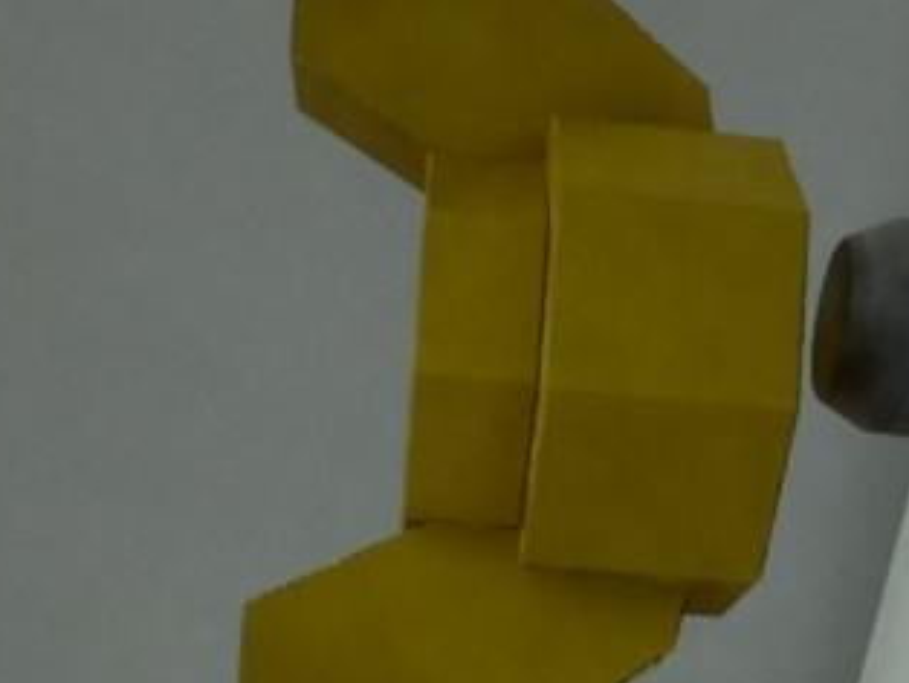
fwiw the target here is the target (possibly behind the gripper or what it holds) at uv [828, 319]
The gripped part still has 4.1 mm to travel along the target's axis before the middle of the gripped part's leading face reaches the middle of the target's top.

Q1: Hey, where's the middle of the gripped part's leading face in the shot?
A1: [757, 388]

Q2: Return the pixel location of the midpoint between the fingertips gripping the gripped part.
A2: [471, 359]

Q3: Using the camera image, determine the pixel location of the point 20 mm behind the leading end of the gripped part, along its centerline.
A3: [503, 365]

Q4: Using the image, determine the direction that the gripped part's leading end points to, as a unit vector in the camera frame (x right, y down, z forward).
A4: [0.99, 0.07, 0.07]

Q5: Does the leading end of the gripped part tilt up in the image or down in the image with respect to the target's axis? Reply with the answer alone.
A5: Up

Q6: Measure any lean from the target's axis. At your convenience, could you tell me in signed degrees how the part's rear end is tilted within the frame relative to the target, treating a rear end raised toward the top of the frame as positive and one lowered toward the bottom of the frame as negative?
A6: -2°

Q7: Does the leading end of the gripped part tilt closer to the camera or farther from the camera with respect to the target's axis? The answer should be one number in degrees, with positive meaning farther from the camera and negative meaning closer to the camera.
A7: 1

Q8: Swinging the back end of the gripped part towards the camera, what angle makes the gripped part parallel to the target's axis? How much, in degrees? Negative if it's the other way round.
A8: -1

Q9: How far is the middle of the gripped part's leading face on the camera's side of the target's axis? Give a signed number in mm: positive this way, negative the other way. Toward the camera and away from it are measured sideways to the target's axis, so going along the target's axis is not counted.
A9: -3.3

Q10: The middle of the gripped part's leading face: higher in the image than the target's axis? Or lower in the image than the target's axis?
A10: Lower

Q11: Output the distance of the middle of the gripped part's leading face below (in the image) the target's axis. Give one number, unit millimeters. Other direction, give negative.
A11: 5.7

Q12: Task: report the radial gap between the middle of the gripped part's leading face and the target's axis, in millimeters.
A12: 6.6
